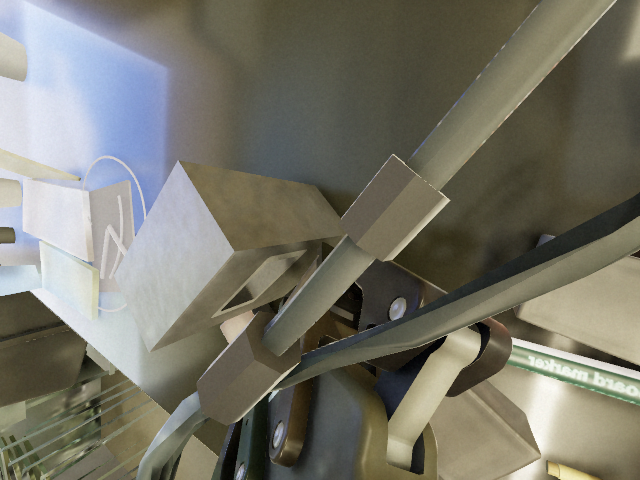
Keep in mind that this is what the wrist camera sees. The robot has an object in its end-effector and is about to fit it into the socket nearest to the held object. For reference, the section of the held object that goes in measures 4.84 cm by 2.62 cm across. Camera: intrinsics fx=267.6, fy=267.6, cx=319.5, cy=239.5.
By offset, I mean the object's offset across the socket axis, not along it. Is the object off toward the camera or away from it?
toward

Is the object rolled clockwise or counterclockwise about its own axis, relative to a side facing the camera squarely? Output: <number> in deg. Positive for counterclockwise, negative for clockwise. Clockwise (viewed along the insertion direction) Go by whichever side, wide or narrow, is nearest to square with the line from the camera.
31.4

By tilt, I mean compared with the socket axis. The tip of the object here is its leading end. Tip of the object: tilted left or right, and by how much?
Left by 11.4°

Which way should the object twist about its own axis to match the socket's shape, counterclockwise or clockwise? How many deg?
Counterclockwise, 0.2°

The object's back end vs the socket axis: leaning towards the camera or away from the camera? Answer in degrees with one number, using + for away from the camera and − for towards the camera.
-2.7

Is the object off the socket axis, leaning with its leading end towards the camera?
No

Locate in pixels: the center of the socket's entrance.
(259, 283)

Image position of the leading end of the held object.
(307, 277)

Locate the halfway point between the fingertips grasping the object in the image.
(314, 279)

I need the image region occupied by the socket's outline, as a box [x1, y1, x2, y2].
[219, 255, 299, 312]

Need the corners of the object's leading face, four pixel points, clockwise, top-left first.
(318, 253), (336, 246), (298, 296), (277, 310)

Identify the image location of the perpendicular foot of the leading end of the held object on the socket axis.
(272, 303)

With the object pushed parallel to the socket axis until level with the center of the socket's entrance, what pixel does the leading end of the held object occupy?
(293, 257)

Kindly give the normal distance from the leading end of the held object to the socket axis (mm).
27.9 mm
